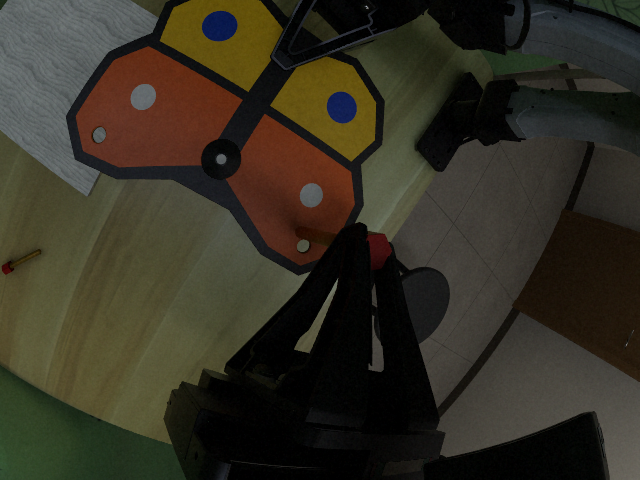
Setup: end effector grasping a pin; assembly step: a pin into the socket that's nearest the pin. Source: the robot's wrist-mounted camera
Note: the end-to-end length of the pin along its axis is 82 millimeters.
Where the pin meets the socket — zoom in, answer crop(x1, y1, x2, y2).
crop(250, 160, 350, 260)
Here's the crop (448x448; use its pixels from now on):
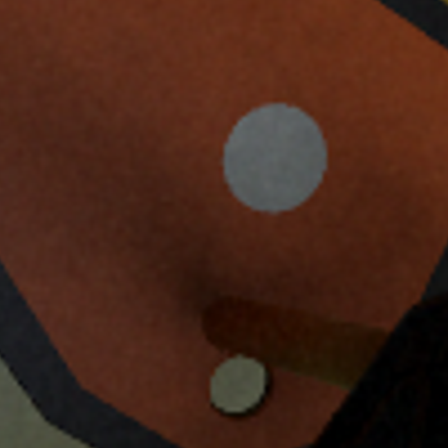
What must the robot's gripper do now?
Tilt the pin's tail end 5.8 degrees left and 8.2 degrees down in the image, pivoting on its leading end. Shift the pin 3.6 mm right and 11.6 mm down in the image. Then push it straight in.
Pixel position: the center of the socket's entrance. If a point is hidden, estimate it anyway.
(240,387)
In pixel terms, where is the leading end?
(224,321)
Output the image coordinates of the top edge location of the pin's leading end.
(221,294)
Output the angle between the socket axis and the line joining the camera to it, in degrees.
25.3 degrees
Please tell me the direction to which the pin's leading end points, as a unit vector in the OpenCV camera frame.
[-0.44, -0.13, 0.89]
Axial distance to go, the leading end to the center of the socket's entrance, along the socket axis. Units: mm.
3.7 mm
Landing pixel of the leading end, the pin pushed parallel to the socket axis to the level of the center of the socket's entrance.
(216,315)
